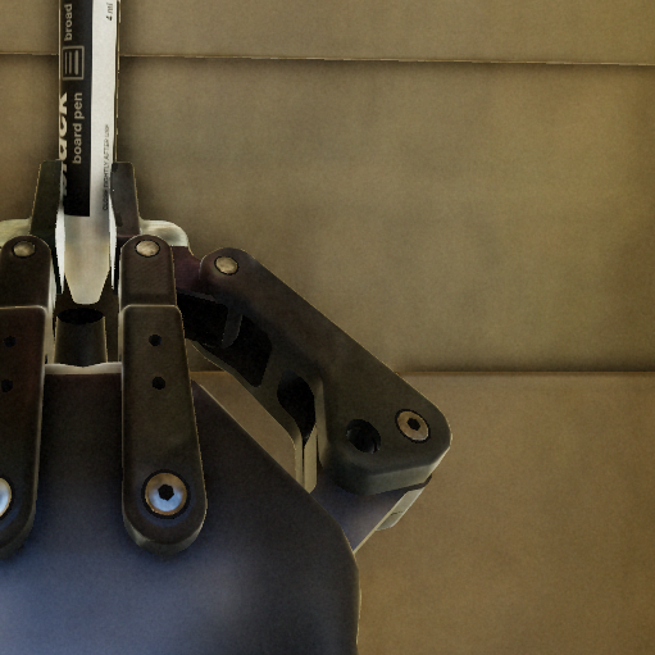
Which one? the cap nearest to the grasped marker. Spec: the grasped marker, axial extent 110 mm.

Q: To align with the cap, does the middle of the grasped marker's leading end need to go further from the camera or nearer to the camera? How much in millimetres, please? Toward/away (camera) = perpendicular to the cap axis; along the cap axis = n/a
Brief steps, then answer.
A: Leading end at (86, 299), cap at (80, 316)
Gap along the axis ≈ 4.7 mm
Pushed straight in, it lands at (85, 314)
Its miss has a component of 2.5 px further from the camera
Scale that way ≈ 1.09 px/mm
Offset = 2.5 / 1.09 = 2.3 mm
So: nearer, 2.3 mm
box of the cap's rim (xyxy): [57, 309, 103, 324]
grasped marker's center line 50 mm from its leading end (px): (88, 143)
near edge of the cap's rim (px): (80, 325)
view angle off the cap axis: 70°
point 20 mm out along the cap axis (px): (81, 254)
